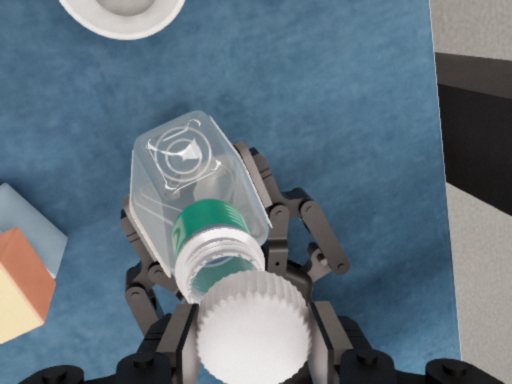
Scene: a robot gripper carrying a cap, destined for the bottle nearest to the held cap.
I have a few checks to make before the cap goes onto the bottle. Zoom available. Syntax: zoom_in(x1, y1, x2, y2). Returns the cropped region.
zoom_in(130, 164, 350, 384)
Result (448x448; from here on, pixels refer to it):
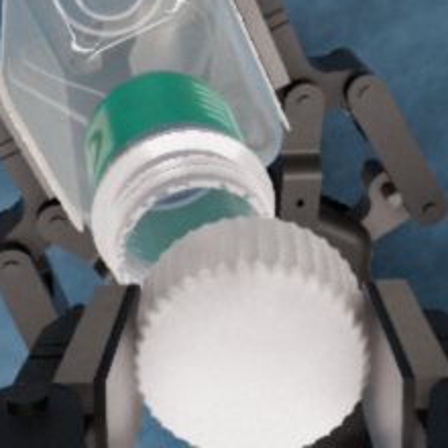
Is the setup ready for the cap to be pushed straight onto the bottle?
Not yet. Swing the cap's back end 12 deg right and 4 deg away from the camera, pivoting on its leading end. Shift the cap 5.0 mm left and 2.2 mm away from the camera. Then push it straight on.
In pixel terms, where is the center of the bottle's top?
[197, 252]
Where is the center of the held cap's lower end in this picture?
[250, 312]
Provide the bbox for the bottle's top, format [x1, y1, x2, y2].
[117, 180, 274, 320]
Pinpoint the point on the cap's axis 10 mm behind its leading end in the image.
[250, 351]
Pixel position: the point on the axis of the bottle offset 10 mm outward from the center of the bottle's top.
[207, 282]
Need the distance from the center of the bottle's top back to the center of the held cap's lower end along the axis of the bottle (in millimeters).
25.5 mm
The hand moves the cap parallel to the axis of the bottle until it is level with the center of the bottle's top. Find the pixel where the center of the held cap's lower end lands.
[219, 233]
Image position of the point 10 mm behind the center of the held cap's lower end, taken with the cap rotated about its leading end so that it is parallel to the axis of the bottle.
[265, 350]
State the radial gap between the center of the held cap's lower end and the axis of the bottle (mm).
5.5 mm
